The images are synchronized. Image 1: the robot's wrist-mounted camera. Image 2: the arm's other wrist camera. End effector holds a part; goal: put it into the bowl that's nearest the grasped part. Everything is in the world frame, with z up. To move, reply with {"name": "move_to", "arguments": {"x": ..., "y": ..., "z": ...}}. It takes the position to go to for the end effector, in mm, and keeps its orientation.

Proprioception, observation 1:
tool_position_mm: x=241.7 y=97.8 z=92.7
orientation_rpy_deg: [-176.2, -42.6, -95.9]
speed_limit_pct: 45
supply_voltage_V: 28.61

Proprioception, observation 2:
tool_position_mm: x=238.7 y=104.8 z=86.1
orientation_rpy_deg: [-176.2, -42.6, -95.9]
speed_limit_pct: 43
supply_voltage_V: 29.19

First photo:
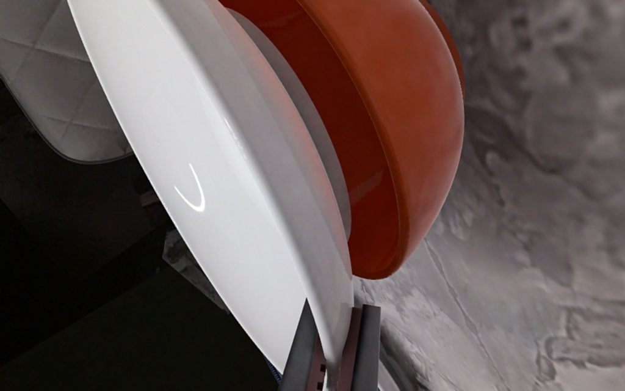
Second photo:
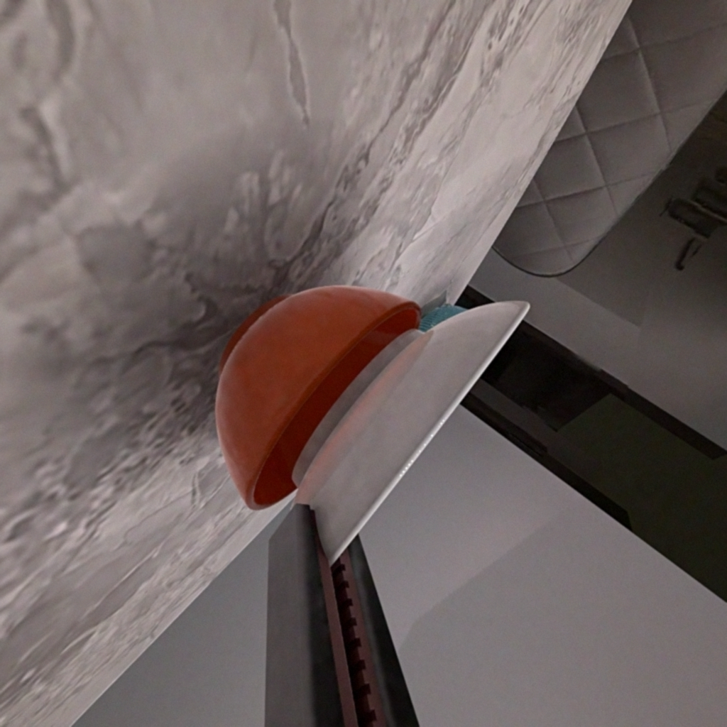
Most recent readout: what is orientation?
[-176.2, -42.6, -95.9]
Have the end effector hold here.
{"name": "move_to", "arguments": {"x": 238.7, "y": 104.8, "z": 86.1}}
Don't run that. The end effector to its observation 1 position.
{"name": "move_to", "arguments": {"x": 241.7, "y": 97.8, "z": 92.7}}
